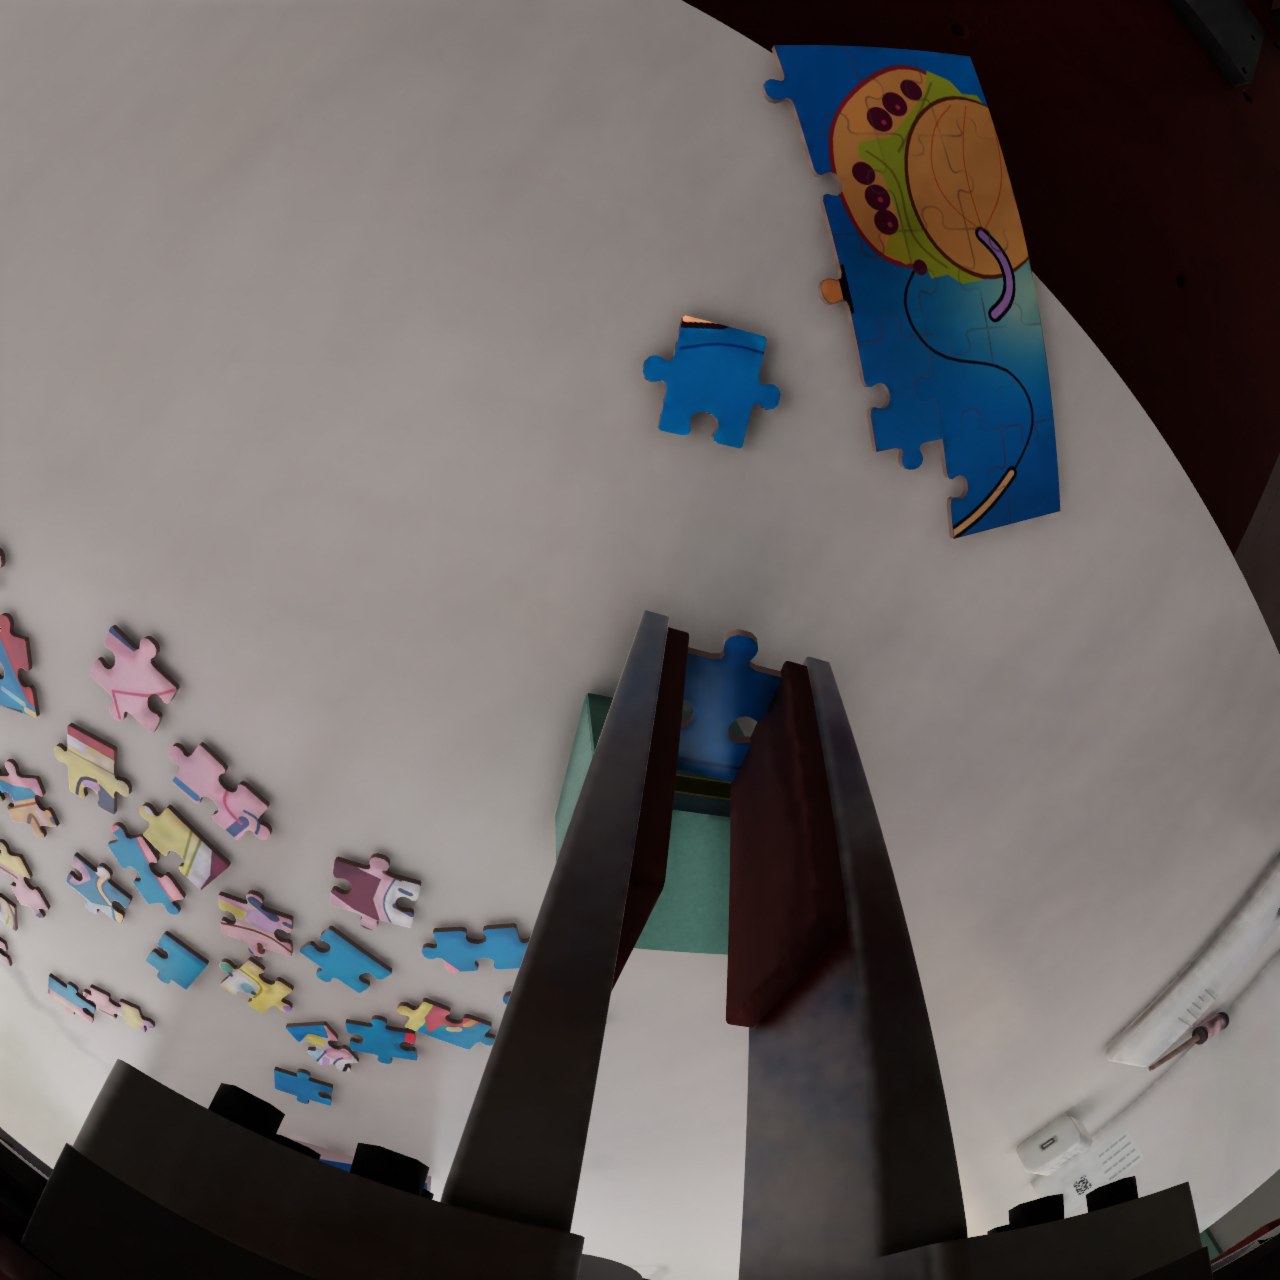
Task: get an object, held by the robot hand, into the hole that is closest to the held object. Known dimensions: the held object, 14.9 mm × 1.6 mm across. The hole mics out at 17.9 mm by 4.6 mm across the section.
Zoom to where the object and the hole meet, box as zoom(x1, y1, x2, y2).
zoom(470, 550, 810, 890)
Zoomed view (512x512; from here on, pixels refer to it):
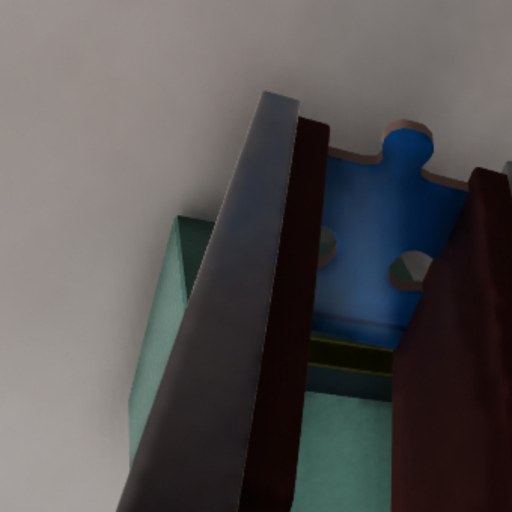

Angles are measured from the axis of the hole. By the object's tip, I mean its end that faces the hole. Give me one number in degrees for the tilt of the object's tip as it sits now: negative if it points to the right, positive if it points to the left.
+3°

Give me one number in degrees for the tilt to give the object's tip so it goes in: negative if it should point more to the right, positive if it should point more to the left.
-3°

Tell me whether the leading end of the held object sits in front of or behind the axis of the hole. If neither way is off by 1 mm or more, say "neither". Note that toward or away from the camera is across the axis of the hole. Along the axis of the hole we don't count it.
In front

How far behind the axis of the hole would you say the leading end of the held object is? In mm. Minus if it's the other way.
-1.9

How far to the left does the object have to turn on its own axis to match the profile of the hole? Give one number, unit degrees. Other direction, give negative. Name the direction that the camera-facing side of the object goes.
-9

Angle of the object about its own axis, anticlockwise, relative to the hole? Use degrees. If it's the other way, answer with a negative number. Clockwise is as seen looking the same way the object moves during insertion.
-9

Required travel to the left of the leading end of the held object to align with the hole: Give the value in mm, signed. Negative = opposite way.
-0.1

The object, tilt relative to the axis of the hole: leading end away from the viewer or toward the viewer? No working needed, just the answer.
Away

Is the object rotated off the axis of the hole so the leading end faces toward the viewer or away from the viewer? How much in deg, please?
14° away

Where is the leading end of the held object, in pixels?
(331, 330)

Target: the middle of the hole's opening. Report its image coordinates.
(324, 352)

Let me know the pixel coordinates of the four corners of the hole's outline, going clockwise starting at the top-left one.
(238, 327), (399, 352), (409, 376), (243, 352)

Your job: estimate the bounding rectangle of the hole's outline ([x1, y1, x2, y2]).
[238, 327, 409, 376]

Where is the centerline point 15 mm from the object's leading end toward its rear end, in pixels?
(379, 214)

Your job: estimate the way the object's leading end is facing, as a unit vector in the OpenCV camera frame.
[-0.24, 0.81, 0.53]

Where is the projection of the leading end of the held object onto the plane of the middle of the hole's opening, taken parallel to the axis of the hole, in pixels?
(321, 361)
